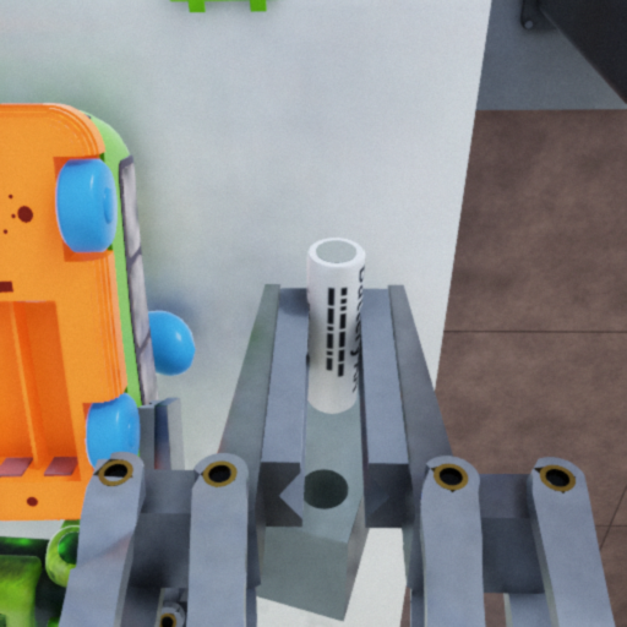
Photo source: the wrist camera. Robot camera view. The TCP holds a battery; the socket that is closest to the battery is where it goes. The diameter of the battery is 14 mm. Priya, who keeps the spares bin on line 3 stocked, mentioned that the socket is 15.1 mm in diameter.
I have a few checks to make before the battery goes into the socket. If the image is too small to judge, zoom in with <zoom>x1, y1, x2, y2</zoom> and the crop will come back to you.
<zoom>140, 190, 500, 550</zoom>
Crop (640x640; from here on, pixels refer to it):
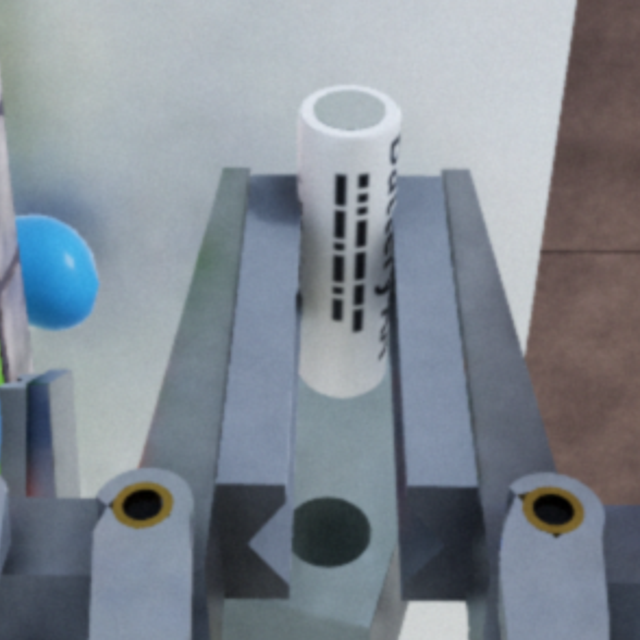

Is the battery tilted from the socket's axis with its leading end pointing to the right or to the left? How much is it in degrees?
0°

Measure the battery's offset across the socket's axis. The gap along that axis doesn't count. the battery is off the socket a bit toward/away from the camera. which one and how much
away, 4.8 mm

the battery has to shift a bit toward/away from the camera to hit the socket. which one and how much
toward, 4.8 mm

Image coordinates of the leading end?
[341, 373]

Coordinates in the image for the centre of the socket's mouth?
[328, 531]

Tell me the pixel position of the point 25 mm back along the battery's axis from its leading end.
[345, 252]

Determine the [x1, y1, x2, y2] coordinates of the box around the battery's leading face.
[299, 344, 383, 404]

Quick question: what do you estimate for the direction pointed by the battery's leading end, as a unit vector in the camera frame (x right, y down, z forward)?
[-0.01, 0.79, 0.61]

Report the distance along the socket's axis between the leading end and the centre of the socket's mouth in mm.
33.9 mm

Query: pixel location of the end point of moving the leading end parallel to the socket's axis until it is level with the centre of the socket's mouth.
[338, 509]

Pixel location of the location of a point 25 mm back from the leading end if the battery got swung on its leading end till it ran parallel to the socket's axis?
[344, 253]
